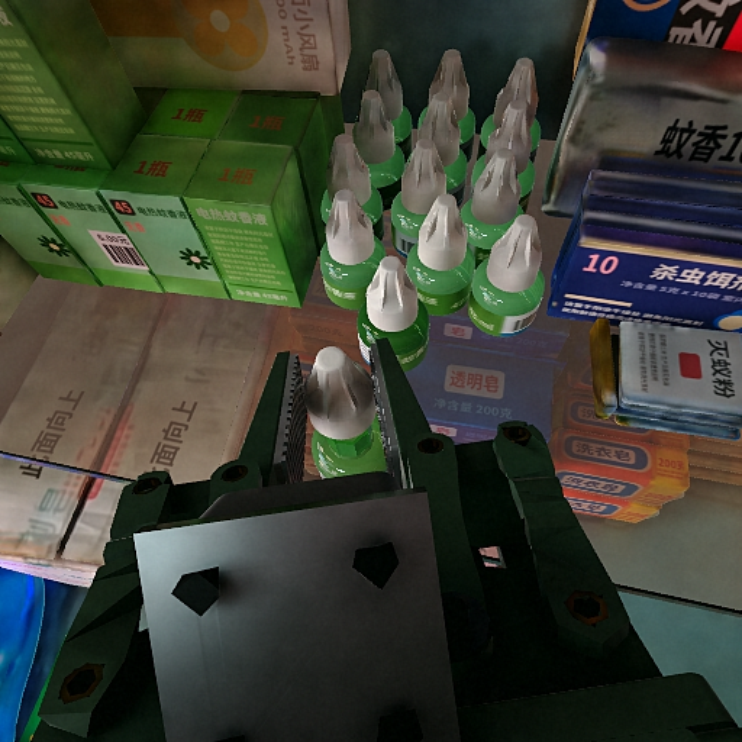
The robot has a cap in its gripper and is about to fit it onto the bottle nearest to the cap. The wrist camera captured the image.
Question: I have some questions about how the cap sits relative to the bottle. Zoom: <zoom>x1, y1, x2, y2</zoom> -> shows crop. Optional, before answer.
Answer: <zoom>240, 340, 430, 530</zoom>
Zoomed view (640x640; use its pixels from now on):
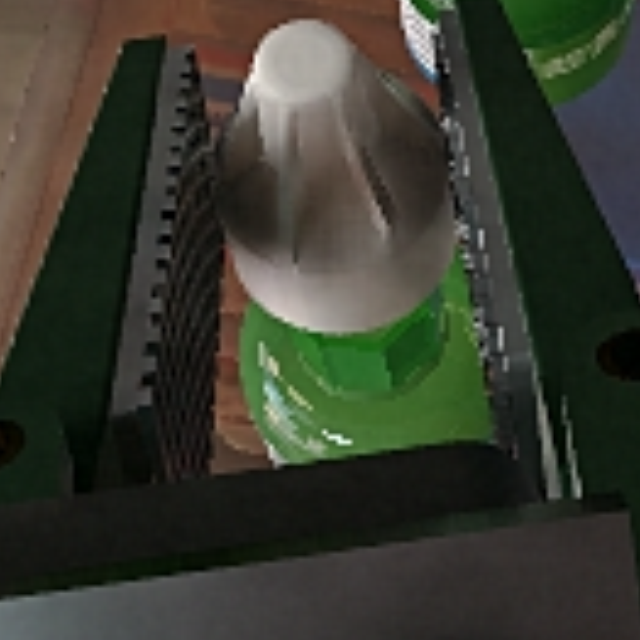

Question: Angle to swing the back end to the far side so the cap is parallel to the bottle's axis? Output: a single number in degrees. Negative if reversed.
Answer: 0.5

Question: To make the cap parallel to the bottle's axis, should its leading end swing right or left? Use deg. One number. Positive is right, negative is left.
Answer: 0.5

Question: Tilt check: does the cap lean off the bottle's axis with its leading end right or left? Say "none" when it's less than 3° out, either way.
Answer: none

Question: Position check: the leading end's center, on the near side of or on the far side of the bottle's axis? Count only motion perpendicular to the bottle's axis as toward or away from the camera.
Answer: Near side

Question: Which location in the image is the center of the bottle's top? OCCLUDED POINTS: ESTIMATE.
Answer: [357, 276]

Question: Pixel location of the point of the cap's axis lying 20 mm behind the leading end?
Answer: [325, 148]

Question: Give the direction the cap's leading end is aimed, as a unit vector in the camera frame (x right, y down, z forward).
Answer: [0.05, 0.47, 0.88]

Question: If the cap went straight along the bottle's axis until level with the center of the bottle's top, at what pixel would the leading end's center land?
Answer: [367, 310]

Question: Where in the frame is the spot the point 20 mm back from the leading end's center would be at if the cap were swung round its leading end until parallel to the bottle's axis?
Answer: [323, 147]

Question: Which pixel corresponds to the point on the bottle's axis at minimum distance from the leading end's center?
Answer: [333, 187]

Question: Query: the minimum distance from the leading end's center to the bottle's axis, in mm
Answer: 5.1
